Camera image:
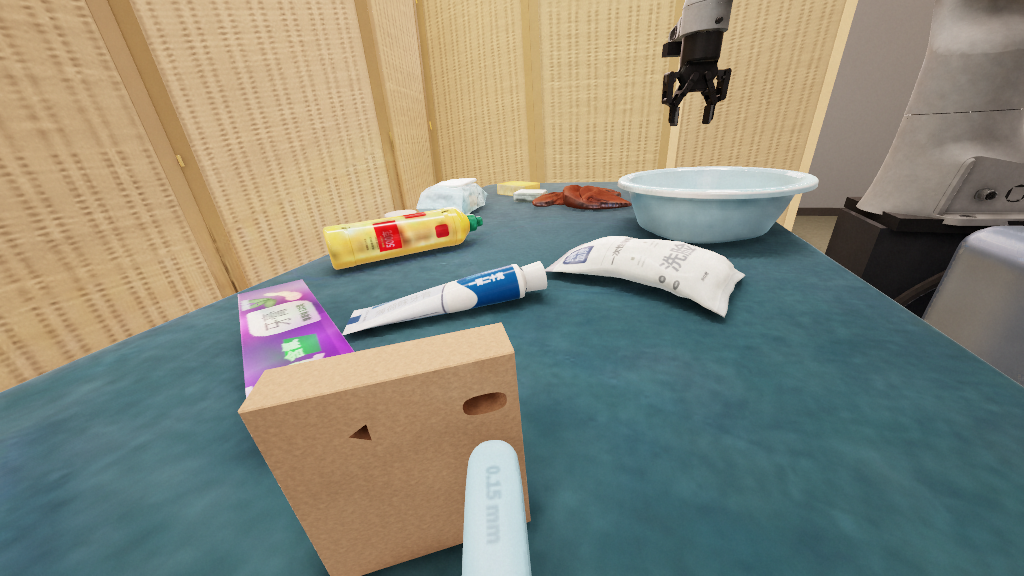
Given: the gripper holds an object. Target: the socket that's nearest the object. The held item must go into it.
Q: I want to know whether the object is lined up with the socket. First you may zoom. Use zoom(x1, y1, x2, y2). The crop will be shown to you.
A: zoom(420, 346, 650, 576)
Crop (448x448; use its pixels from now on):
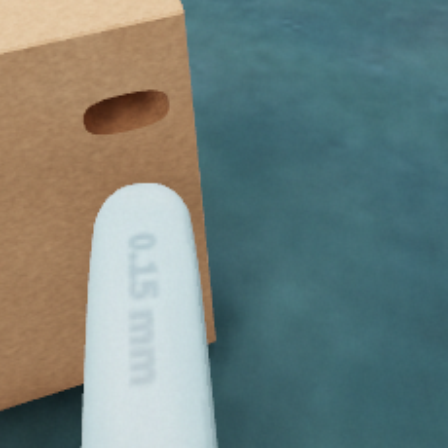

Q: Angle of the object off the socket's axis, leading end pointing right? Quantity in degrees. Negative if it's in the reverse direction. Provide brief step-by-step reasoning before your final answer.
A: Leading end at [142, 186]
30 mm back along its center line: [142, 394]
If it were straight, that would be at [191, 383]
The difference has a component of 50.2 px left
At about 8.54 px/mm, that's 50.2 / 8.54 = 5.9 mm
Its rear end leans asin(5.9 / 30) = 11° that way, so its leading end points right
Final answer: 11

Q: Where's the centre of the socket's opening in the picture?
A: [126, 112]

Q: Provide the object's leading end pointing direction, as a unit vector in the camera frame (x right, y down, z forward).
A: [-0.05, -0.42, 0.91]

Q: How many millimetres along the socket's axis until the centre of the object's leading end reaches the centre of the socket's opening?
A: 16.2 mm

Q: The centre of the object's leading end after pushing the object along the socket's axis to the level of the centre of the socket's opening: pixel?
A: [125, 115]
